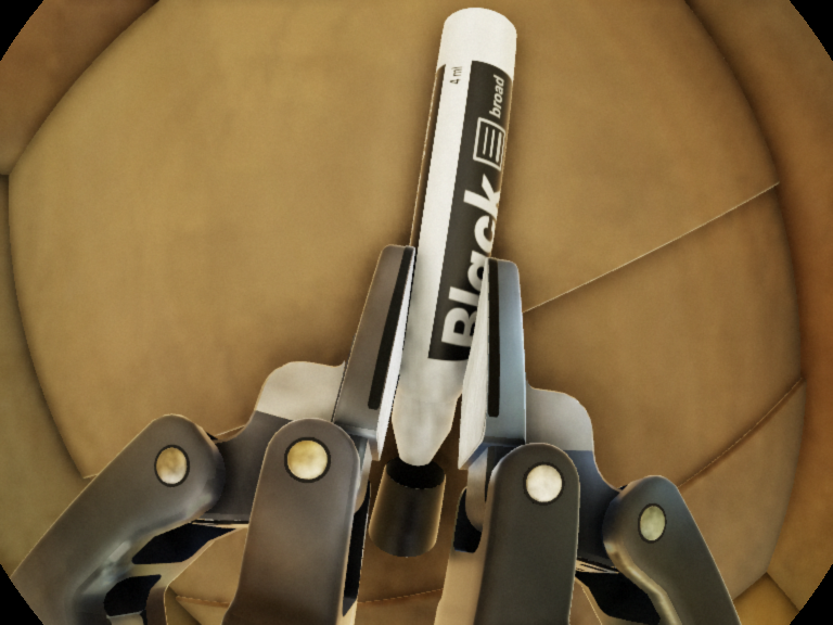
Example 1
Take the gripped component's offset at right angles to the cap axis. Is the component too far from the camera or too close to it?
Too far from the camera, by 2.6 mm.

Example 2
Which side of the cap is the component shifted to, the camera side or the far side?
The far side, 2.6 mm.

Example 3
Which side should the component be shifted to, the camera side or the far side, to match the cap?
The camera side, 2.6 mm.

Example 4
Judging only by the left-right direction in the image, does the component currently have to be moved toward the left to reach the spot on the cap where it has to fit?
No
